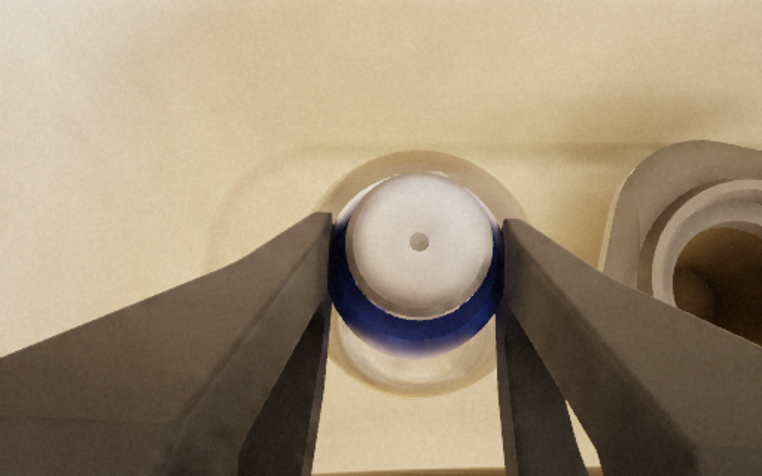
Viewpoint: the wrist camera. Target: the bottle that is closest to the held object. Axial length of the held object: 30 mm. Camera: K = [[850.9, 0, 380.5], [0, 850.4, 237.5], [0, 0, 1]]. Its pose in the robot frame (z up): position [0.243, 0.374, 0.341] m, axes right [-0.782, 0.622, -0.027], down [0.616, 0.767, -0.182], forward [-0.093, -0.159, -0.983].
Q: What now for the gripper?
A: Shift the held object 1.6 mm right and 10.2 mm up in the image. Then slide it straight on.

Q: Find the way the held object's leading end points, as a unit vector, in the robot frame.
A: [0.01, -0.01, -1.00]

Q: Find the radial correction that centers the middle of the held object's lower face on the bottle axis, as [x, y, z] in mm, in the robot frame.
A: [-7.6, -7.0, 0.0]

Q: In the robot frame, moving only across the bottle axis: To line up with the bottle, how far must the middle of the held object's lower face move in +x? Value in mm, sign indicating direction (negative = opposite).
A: -7.6
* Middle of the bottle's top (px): (422, 227)
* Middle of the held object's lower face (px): (414, 275)
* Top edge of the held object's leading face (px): (413, 194)
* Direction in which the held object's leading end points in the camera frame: [0.02, 0.18, 0.98]
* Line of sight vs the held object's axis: 8°

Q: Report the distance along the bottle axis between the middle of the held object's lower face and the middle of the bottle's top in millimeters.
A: Can't tell exactly from nearly end-on: about 5 to 20 mm. A side view would help.
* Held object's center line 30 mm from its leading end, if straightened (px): (416, 241)
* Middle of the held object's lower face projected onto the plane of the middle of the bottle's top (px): (413, 285)
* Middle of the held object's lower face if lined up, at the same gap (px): (423, 212)
